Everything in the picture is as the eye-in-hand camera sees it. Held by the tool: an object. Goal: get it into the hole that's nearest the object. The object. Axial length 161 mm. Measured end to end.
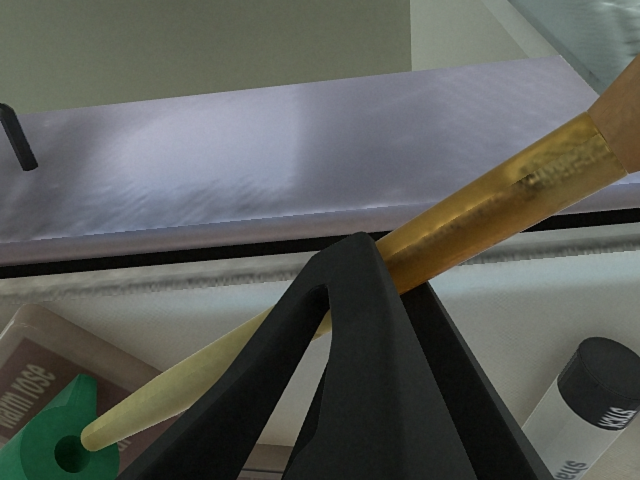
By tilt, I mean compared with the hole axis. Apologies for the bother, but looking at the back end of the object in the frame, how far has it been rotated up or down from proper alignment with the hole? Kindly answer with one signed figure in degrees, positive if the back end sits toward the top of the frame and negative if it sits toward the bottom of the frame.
-6°
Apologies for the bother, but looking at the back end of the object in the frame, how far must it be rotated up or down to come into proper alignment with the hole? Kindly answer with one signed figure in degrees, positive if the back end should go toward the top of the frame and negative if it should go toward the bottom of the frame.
+6°
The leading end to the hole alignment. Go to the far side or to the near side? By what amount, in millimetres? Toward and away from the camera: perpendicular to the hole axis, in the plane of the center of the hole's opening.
2.3 mm to the near side
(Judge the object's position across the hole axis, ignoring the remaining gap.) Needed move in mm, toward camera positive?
2.3 mm
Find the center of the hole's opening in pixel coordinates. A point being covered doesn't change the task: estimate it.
[72, 453]
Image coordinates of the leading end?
[90, 439]
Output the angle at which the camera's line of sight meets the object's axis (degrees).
37
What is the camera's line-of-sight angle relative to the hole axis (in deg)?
36
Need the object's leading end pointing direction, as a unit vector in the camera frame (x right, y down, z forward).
[-0.75, 0.50, 0.44]
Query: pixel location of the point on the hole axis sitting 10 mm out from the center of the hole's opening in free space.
[91, 437]
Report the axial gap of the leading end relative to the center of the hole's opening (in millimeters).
6.0
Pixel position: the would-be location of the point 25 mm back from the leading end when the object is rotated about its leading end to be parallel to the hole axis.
[141, 395]
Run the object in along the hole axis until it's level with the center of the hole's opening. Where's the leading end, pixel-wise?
[78, 449]
